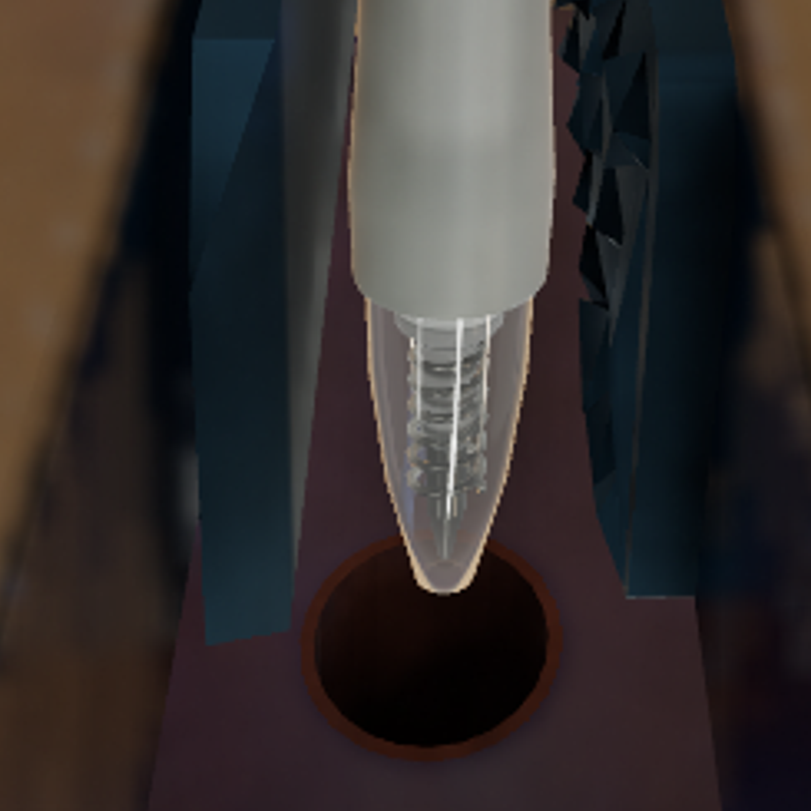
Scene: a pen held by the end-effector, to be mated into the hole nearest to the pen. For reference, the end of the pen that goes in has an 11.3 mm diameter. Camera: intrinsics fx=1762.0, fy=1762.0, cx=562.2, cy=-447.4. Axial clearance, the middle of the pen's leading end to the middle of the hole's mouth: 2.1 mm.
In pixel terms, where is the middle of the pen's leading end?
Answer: (444, 574)

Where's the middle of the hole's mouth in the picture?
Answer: (431, 636)

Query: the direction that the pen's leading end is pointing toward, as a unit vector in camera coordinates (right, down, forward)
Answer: [-0.02, 1.00, 0.07]

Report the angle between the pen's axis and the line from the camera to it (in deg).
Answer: 56°

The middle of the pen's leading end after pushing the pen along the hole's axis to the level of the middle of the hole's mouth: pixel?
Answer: (444, 604)

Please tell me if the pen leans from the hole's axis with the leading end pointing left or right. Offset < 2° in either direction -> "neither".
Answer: neither

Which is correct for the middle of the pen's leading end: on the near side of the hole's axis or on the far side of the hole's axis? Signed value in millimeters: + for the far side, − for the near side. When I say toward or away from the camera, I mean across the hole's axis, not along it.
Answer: 2

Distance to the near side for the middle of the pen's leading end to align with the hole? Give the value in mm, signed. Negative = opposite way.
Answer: 2

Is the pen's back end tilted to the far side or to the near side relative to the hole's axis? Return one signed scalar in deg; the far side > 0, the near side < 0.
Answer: 13
